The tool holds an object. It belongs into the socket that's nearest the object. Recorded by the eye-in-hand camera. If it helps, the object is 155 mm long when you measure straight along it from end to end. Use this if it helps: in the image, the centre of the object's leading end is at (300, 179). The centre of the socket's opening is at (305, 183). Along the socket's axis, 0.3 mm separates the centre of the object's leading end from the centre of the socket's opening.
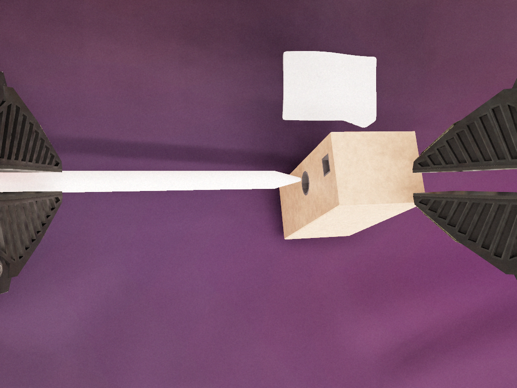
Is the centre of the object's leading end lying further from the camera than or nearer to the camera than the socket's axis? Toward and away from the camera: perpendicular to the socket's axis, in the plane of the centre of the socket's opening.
Further

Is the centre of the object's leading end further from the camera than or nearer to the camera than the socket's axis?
Further

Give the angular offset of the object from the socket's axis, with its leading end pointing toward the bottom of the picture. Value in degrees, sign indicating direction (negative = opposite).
1

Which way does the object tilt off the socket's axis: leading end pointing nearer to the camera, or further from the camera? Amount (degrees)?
Further, 14°

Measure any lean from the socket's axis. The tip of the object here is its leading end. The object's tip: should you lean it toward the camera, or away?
toward
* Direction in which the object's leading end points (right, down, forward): [0.89, -0.02, 0.46]
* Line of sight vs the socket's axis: 72°
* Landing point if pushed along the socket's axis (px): (301, 179)
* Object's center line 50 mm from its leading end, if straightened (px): (200, 182)
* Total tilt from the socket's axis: 14°
